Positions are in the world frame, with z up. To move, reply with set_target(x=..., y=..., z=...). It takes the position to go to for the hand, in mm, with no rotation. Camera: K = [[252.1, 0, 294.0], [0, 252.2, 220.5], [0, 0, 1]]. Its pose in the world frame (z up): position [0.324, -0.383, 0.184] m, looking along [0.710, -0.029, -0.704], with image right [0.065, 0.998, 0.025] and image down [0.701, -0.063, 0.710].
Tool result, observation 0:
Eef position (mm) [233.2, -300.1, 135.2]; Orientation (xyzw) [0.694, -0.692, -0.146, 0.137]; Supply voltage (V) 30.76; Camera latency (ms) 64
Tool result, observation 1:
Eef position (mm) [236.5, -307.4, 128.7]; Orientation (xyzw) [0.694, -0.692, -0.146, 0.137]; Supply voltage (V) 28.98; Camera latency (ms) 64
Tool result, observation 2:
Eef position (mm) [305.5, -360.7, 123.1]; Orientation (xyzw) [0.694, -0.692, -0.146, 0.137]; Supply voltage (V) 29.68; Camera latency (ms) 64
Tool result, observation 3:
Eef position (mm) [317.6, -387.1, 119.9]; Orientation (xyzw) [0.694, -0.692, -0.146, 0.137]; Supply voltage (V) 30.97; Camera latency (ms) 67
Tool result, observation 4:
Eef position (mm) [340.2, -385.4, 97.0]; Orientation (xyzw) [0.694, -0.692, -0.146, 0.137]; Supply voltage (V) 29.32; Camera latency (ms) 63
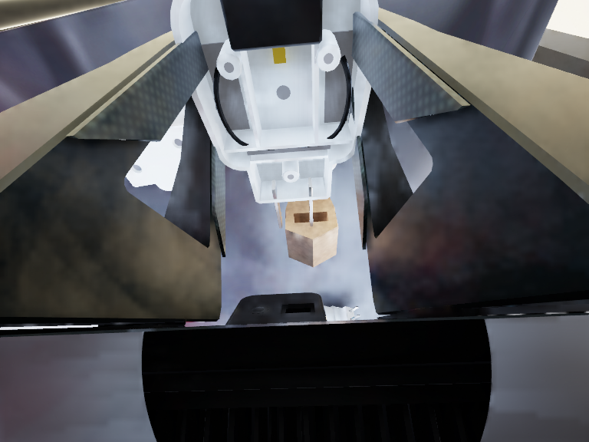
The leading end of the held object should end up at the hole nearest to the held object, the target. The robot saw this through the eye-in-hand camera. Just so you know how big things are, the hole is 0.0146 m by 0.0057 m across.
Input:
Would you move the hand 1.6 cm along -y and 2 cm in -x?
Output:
set_target(x=320.2, y=-401.4, z=97.0)
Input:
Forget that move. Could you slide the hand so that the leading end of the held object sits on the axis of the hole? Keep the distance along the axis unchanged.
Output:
set_target(x=340.2, y=-379.1, z=93.2)
